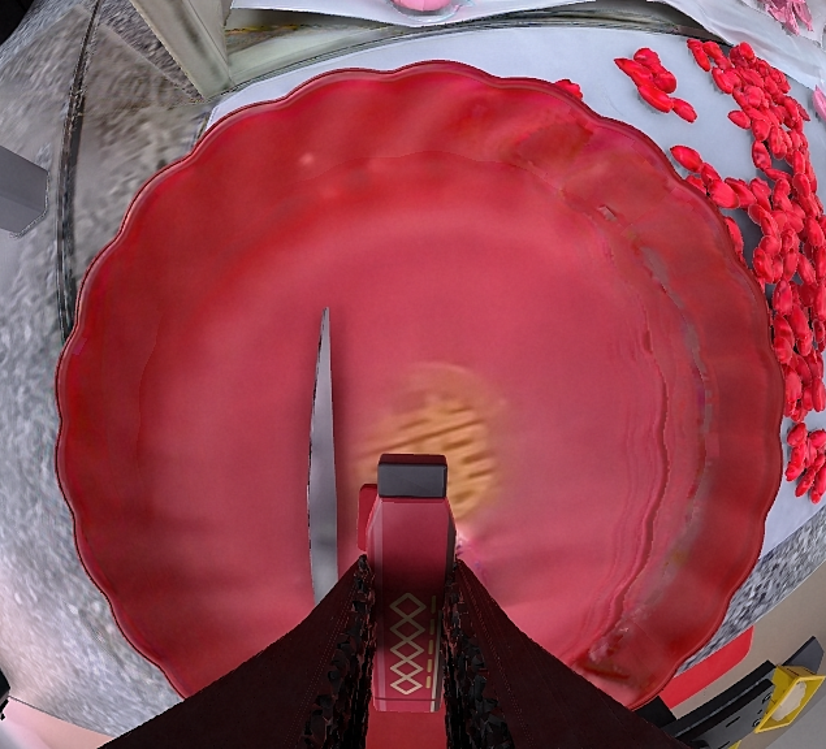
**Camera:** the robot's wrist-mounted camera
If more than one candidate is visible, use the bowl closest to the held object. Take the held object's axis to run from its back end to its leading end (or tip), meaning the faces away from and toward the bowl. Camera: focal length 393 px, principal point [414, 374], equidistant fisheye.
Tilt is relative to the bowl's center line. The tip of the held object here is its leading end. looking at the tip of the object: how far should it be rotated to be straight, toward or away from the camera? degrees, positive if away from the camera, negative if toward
+4°
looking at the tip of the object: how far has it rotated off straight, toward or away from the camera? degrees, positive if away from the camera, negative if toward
-4°
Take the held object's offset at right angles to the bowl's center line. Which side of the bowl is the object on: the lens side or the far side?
the far side
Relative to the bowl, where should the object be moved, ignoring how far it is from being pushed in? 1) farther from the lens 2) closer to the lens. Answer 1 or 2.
2
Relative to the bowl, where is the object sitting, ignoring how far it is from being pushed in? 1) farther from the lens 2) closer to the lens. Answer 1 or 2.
1
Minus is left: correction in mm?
9.4 mm
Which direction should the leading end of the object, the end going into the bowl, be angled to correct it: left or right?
left
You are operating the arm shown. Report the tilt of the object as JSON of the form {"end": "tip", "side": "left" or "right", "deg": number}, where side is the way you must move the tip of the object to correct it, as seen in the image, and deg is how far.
{"end": "tip", "side": "left", "deg": 2}
